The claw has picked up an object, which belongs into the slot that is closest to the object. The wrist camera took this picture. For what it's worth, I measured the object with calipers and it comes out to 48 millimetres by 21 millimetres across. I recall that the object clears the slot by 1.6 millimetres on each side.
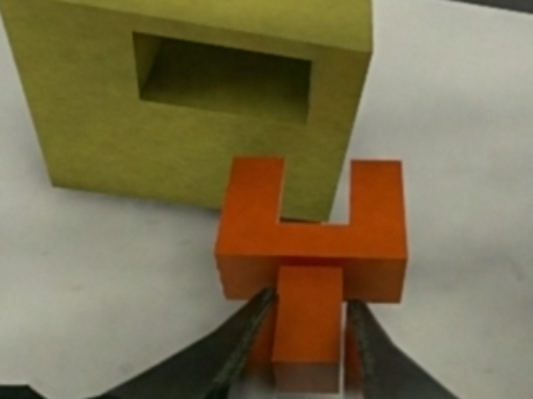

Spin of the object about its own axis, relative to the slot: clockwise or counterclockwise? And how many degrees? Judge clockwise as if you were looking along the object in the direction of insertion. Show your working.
Across its leading end, its midline runs from (237, 181) to (398, 185)
Matched to the slot, that would run from (237, 171) to (396, 194)
So it's rolled about 10° counterclockwise
Answer: Counterclockwise, 10 degrees
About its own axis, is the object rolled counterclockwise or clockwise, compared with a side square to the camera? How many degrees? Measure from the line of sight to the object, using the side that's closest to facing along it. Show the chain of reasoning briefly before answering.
Across its leading end, its midline runs from (237, 181) to (398, 185)
Square to the camera, that would run from (237, 177) to (398, 188)
So it's rolled about 4° counterclockwise
Answer: Counterclockwise, 4 degrees
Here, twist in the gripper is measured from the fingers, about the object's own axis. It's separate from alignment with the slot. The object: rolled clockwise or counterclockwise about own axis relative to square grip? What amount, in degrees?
Counterclockwise, 1 degree
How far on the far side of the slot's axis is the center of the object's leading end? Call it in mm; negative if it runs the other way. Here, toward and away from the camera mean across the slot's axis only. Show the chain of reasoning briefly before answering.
Leading end at (318, 183), slot at (225, 81)
Gap along the axis ≈ 20.4 mm
Pushed straight in, it lands at (321, 136)
Its miss has a component of 38.9 px farther from the camera
Scale that way ≈ 2.51 px/mm
Offset = 38.9 / 2.51 = 15.5 mm
Answer: 15.5
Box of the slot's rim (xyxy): [131, 30, 317, 125]
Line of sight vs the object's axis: 46 degrees
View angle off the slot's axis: 39 degrees
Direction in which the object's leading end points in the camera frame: [0.03, -0.76, 0.65]
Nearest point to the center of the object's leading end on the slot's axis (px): (214, 128)
